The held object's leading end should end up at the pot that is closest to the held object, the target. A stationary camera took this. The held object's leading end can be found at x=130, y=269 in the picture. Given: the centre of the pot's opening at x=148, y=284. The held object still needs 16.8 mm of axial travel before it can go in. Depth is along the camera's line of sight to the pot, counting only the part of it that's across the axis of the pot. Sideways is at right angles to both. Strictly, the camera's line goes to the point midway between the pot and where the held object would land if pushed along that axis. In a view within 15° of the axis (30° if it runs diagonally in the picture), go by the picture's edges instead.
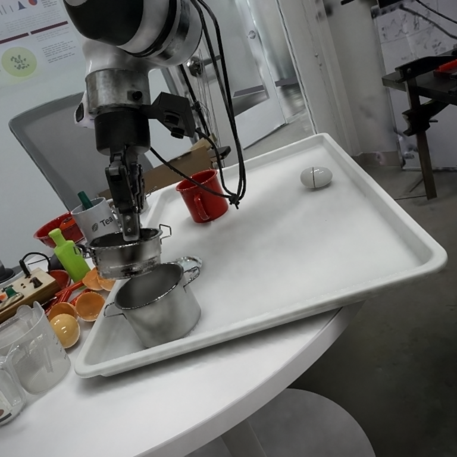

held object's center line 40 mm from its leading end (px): x=124, y=240
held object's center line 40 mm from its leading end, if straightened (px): x=116, y=244
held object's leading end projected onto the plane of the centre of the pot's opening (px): x=136, y=279
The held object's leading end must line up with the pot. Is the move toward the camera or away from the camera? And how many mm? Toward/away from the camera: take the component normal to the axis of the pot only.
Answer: Unclear from this view: probably between 35.0 mm toward and 22.0 mm toward. A closer look or another angle would help.
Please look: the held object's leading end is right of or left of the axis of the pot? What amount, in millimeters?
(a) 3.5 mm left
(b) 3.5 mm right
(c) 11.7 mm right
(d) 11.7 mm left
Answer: d
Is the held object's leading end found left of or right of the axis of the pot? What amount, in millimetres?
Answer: left, 11.7 mm
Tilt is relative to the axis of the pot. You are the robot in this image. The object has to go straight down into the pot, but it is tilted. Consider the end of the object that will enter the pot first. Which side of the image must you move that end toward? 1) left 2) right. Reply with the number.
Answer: 2
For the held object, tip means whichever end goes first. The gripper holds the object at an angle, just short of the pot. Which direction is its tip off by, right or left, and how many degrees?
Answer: Left, 17 degrees
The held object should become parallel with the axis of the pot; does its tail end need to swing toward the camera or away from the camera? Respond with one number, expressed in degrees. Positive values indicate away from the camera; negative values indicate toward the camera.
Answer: -6
